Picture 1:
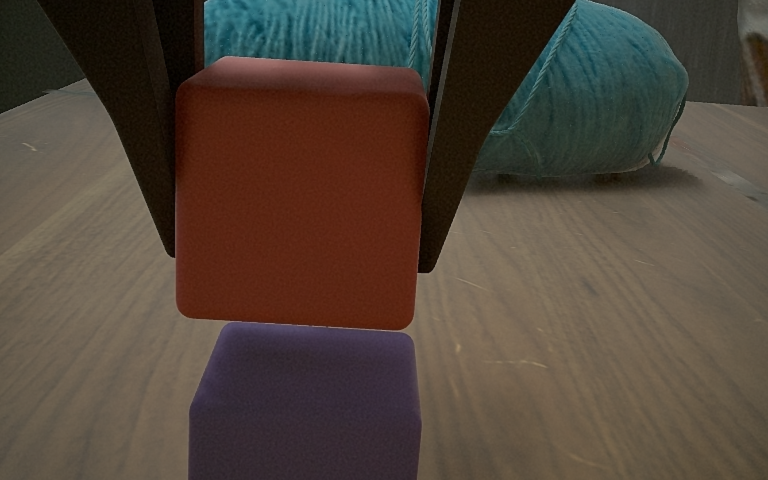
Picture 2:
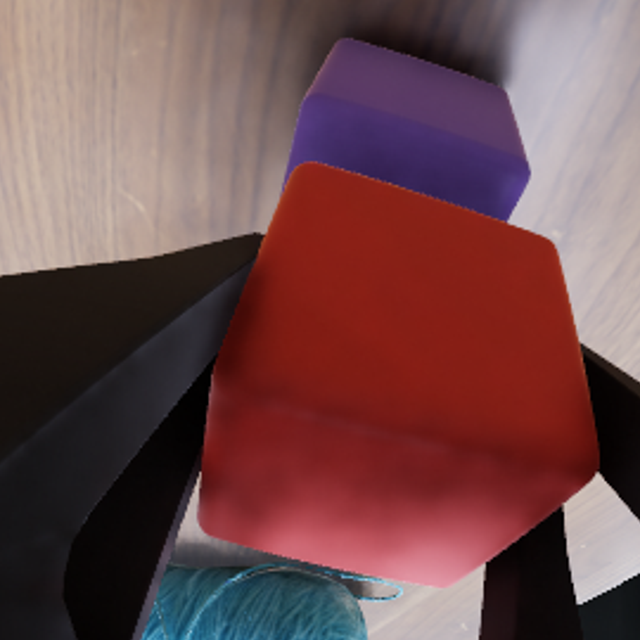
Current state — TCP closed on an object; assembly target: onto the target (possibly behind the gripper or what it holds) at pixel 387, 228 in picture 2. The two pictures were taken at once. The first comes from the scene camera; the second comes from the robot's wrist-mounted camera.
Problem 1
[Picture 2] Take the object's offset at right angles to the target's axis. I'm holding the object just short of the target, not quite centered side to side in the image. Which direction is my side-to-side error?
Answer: Rightward.
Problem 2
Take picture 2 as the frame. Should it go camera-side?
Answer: Yes.
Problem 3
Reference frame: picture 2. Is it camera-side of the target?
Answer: No.
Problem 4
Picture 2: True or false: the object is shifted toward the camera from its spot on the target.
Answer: False
